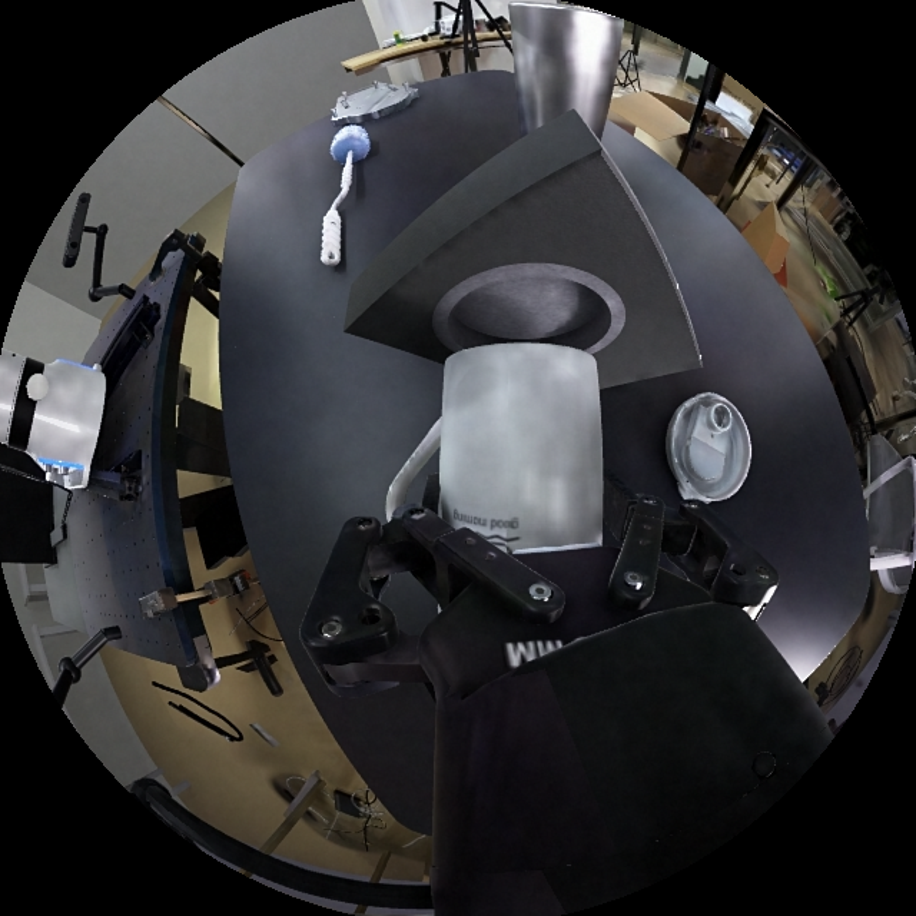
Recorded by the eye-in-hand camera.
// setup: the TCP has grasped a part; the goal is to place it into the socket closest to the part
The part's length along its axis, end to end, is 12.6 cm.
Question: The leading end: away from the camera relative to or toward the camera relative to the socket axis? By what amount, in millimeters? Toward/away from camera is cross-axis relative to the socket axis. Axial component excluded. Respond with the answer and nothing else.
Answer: 11.9 mm away
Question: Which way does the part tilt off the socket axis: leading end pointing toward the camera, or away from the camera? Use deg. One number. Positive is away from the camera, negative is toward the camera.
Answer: -15
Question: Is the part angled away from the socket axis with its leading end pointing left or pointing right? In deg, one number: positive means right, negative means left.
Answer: 2
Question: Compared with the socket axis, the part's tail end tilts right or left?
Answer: Left
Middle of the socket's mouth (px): (531, 327)
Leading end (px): (521, 359)
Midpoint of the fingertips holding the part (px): (517, 479)
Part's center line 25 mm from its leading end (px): (522, 412)
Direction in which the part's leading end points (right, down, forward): [-0.02, -0.99, -0.12]
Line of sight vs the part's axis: 79 degrees
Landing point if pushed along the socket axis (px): (519, 341)
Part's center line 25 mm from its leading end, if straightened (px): (524, 410)
